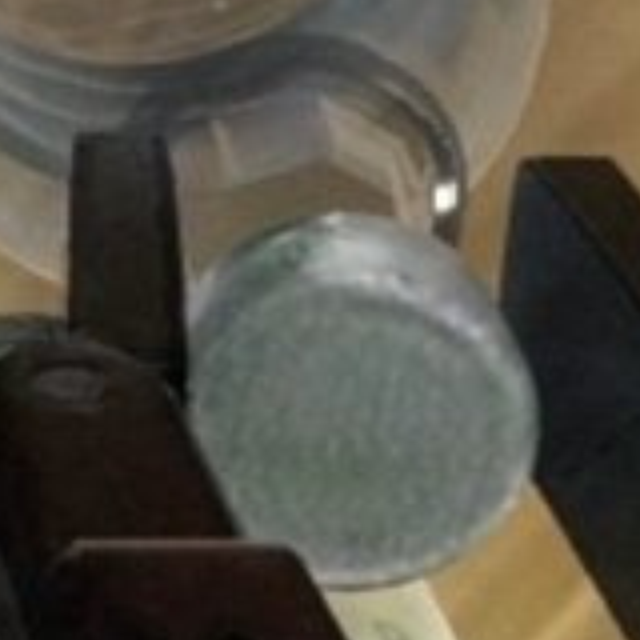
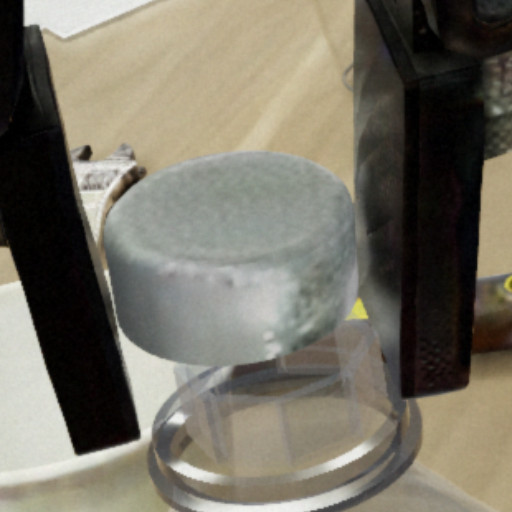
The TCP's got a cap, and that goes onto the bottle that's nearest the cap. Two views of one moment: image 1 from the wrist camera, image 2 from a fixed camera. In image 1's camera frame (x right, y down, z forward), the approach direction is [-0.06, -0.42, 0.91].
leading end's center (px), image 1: (336, 367)
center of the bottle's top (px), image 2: (274, 350)

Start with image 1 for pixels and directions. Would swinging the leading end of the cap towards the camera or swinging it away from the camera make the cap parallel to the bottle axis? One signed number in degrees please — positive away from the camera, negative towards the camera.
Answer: -4
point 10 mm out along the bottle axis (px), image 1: (330, 348)

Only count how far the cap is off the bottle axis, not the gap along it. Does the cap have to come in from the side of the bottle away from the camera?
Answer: Yes

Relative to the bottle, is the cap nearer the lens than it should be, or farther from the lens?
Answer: Farther

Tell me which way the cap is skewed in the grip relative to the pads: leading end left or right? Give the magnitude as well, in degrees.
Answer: left, 1°
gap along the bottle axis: 4 mm
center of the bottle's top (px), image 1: (304, 268)
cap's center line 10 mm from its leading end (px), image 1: (360, 446)
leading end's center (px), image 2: (236, 296)
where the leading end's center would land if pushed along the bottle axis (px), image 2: (242, 329)
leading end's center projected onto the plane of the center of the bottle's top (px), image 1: (325, 335)
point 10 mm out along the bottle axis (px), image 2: (258, 265)
